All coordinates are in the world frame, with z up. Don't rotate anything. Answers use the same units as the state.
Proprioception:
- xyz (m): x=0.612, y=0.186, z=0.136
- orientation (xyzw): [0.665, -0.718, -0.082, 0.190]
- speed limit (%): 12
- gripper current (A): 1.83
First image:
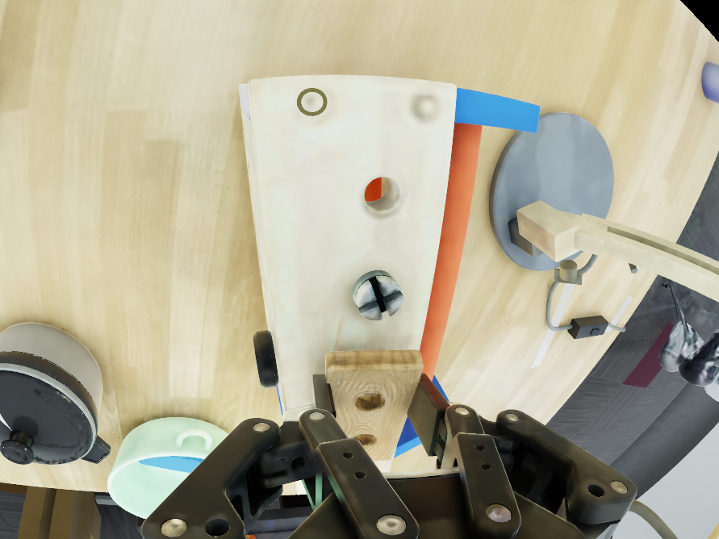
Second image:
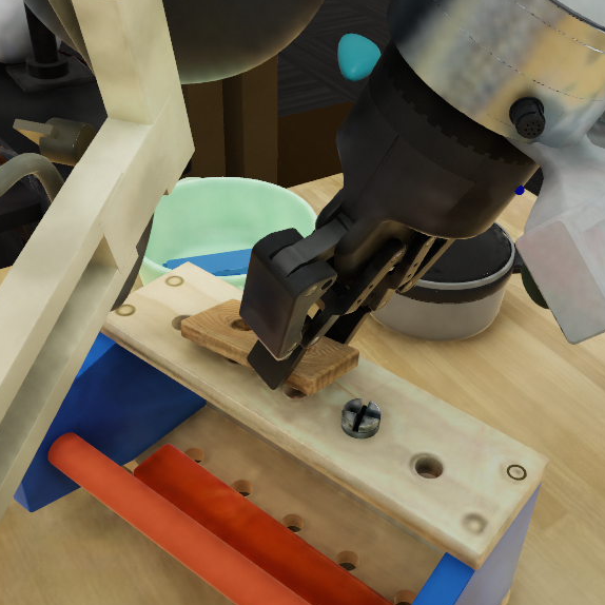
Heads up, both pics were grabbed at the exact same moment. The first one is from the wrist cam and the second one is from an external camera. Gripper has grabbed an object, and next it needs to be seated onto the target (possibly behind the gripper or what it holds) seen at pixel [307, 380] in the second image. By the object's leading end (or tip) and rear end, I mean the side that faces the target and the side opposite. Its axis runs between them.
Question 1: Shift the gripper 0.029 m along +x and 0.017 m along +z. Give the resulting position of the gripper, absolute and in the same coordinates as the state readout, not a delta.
x=0.641, y=0.186, z=0.153
